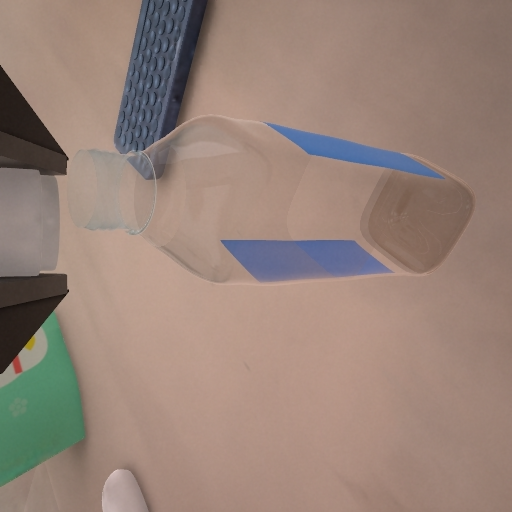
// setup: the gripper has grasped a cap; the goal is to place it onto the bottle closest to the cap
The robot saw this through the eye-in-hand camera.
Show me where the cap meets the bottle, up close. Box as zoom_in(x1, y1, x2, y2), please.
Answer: zoom_in(0, 80, 290, 370)
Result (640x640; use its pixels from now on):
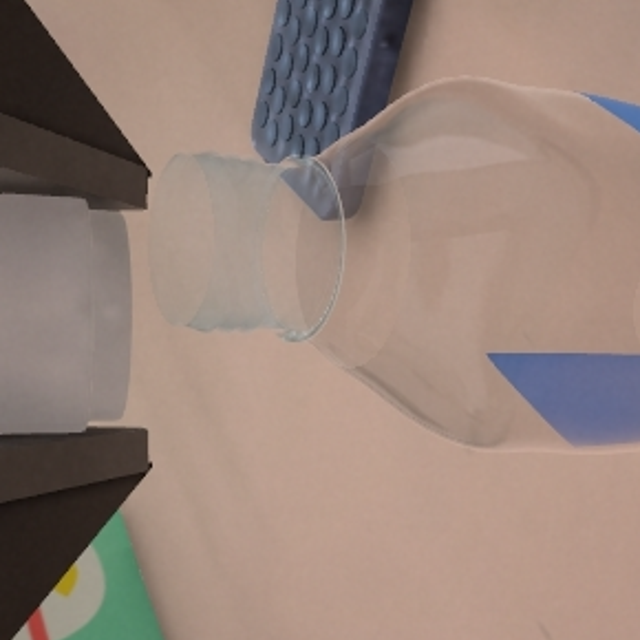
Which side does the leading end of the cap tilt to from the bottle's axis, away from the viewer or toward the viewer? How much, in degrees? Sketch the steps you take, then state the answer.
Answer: If it were straight, the cap would be seen about 72° from end-on
It's seen about 84° from end-on
Its tail end leans 84 - 72 = 12° away from the viewer, so its leading end points toward the viewer
So: 12 deg toward
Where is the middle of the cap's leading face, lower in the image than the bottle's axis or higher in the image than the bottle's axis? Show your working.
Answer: Leading end at (120, 316), bottle at (193, 241)
Gap along the axis ≈ 10.5 mm
Pushed straight on, it lands at (194, 318)
Its miss has a component of 76.6 px toward the bottom of the picture
Scale that way ≈ 6.86 px/mm
Offset = 76.6 / 6.86 = 11.2 mm
So: Lower
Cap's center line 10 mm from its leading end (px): (40, 314)
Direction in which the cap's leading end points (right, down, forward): [0.88, 0.00, 0.47]
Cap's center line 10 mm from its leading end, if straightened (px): (43, 314)
